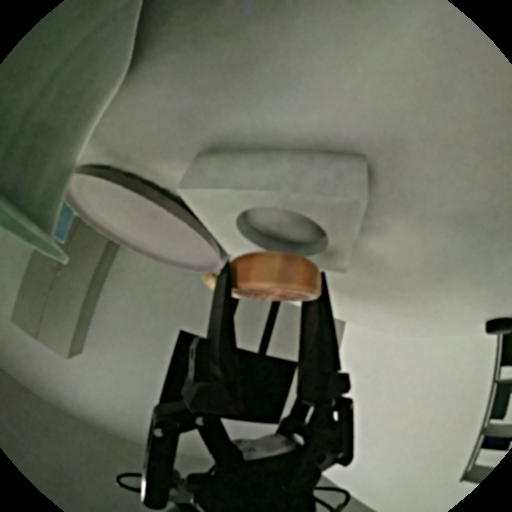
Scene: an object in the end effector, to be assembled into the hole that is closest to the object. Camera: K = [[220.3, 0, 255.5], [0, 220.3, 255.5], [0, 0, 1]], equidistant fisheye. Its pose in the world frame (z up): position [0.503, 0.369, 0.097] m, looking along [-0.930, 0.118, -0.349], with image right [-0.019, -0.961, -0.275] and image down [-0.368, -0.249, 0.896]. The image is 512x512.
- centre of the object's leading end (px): (274, 262)
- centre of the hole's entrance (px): (281, 235)
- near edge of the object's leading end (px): (278, 249)
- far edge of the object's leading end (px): (271, 271)
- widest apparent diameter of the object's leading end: 80 px
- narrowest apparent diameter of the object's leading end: 23 px
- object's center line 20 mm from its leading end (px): (272, 295)
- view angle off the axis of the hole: 63°
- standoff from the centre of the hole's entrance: 18.3 mm
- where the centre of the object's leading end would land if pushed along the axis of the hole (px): (281, 236)
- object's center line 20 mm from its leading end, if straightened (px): (265, 294)

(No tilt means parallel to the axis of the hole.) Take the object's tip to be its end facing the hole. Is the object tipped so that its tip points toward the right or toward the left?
Its tip points toward the left.

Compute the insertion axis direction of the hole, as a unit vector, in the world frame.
[0.00, 0.00, -1.00]

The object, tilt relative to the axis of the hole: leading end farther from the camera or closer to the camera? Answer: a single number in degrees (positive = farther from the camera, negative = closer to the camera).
-4

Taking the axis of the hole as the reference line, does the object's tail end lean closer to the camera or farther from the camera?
farther

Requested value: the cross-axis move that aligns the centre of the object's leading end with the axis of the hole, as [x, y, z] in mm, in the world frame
[0.7, 0.2, 0.0]

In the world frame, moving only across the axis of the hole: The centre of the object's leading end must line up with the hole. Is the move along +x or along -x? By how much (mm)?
+x, 0.7 mm
